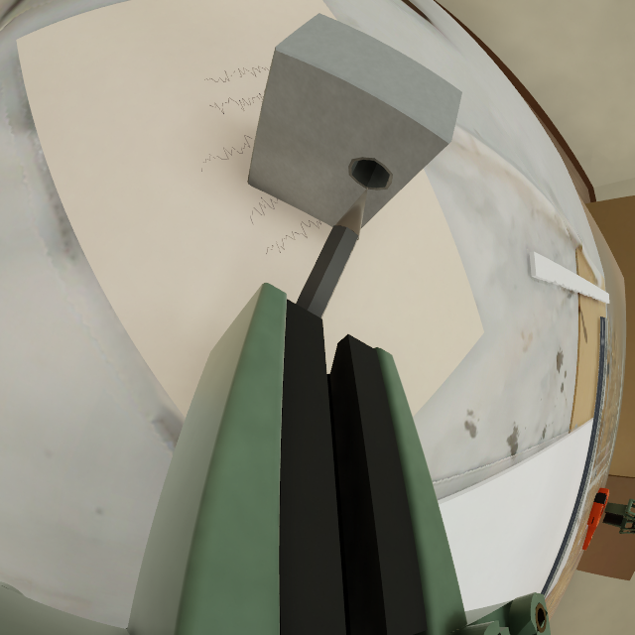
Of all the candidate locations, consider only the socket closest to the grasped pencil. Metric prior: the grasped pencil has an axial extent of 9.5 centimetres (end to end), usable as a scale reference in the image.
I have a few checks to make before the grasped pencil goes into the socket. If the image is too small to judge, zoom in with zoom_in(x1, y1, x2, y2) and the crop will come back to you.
zoom_in(280, 150, 440, 310)
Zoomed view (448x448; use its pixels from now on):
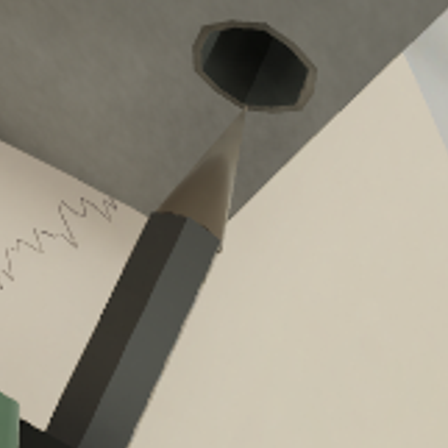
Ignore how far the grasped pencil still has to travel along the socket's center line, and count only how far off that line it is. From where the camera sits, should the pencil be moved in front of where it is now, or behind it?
in front
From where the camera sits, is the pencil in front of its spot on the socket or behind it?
behind
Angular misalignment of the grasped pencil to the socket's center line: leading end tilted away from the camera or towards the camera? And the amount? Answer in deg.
4° towards
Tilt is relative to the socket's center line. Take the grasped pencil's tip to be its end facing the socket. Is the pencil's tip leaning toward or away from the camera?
It's leaning toward the camera.
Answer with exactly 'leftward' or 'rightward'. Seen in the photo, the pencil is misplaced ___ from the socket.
rightward
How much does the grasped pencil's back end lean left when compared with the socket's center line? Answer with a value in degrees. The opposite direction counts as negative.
1
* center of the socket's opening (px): (253,68)
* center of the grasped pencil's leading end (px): (247,104)
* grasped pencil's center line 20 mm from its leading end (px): (161,284)
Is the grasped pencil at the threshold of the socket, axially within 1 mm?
no
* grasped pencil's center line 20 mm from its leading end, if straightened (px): (169,279)
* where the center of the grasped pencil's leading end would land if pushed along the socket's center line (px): (257,82)
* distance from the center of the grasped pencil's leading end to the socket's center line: 2 mm
